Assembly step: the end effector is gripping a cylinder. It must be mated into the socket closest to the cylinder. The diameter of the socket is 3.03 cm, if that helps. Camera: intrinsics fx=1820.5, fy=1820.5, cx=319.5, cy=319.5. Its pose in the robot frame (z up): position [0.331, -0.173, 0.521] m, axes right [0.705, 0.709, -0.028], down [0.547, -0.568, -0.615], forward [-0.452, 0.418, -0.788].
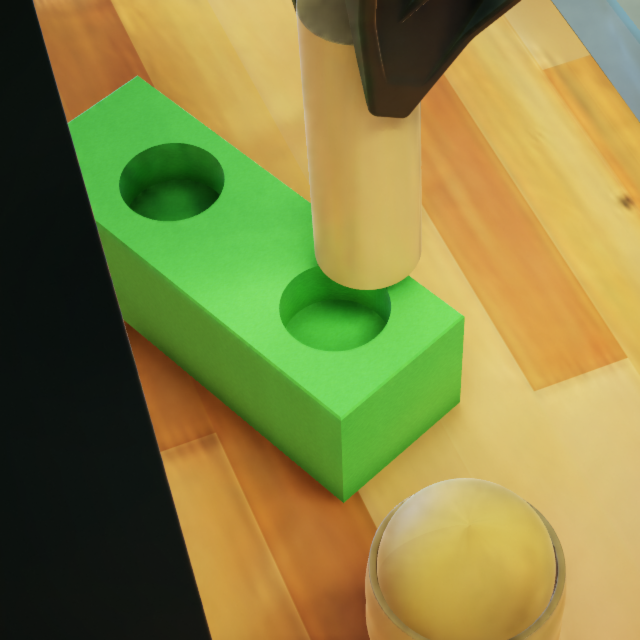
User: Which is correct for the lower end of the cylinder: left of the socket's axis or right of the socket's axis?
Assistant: Right

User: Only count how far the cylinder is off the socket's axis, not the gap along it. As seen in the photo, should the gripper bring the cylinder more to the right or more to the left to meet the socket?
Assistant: It should bring it more to the left.

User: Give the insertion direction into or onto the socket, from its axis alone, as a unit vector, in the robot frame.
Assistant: [0.00, 0.00, -1.00]

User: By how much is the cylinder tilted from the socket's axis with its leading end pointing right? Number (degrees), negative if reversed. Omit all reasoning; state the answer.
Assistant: 1

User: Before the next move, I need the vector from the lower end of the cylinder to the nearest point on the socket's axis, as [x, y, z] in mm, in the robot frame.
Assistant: [6.4, -19.5, 0.0]

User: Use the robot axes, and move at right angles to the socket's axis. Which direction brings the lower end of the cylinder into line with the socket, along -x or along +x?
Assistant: +x

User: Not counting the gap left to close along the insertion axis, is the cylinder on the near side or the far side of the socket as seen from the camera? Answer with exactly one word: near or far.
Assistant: far

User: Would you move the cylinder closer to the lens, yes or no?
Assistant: Yes

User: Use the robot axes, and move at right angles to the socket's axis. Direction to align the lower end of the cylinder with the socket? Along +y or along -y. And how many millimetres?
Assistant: -y, 19.5 mm

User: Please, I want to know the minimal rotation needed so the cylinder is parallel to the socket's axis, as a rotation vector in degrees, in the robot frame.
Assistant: [-1, 1, 0]

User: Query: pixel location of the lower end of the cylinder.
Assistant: [368, 248]

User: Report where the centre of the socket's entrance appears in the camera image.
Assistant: [335, 306]

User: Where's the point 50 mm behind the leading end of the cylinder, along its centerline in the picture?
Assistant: [362, 121]

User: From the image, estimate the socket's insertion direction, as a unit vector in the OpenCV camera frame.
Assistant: [0.03, 0.61, 0.79]

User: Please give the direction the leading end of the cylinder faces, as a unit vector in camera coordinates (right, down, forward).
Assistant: [0.05, 0.62, 0.79]

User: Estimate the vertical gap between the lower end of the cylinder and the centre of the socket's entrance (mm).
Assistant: 2.5 mm

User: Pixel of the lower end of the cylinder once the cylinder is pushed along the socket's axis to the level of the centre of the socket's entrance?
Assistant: [368, 254]
